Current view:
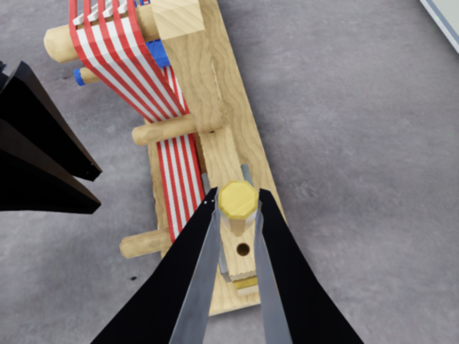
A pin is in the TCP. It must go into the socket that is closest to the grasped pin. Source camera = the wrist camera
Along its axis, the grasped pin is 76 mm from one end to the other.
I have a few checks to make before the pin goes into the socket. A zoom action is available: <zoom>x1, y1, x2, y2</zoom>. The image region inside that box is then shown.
<zoom>200, 180, 300, 280</zoom>
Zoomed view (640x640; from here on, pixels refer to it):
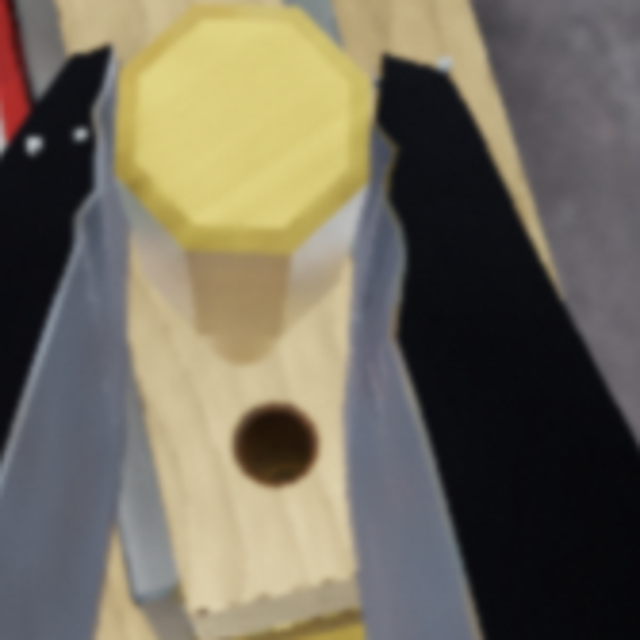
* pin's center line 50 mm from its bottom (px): (242, 218)
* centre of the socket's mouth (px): (275, 443)

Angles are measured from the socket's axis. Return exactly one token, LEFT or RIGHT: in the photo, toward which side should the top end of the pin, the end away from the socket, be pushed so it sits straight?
LEFT

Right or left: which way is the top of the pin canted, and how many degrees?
Right, 2 degrees
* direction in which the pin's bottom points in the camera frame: [0.02, 0.28, 0.96]
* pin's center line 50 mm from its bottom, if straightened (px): (164, 41)
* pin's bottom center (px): (243, 327)
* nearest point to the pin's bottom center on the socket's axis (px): (242, 323)
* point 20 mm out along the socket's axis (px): (256, 373)

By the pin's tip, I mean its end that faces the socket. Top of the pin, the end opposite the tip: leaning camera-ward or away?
Camera-ward

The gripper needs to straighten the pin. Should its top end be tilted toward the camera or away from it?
away
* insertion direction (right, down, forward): [0.11, 0.48, 0.87]
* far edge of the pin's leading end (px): (232, 289)
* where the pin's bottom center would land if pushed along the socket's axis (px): (276, 447)
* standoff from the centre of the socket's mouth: 32.2 mm
